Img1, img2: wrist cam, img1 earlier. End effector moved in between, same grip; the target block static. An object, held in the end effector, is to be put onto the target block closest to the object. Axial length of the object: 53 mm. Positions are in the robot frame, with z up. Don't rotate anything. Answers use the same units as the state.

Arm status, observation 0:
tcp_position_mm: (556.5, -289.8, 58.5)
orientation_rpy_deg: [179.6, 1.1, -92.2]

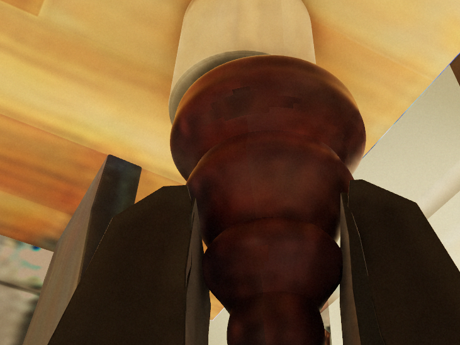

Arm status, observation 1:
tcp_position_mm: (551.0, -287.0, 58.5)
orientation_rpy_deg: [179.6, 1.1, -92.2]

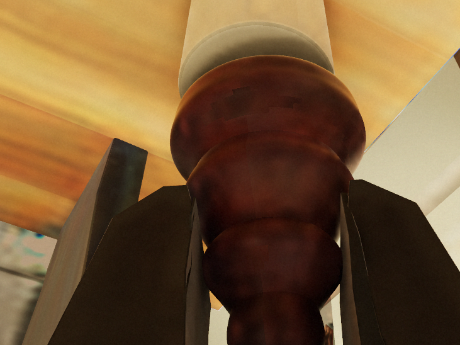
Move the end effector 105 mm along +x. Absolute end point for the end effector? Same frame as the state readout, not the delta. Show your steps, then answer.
Now at (551.0, -287.0, 58.5)
Move by (105.0, 0.0, 0.0)
x: 551.0 + 105.0 = 656.0
y: -287.0 + 0.0 = -287.0
z: 58.5 + 0.0 = 58.5
=> (656.0, -287.0, 58.5)
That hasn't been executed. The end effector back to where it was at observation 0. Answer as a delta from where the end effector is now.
(5.5, -2.8, 0.0)
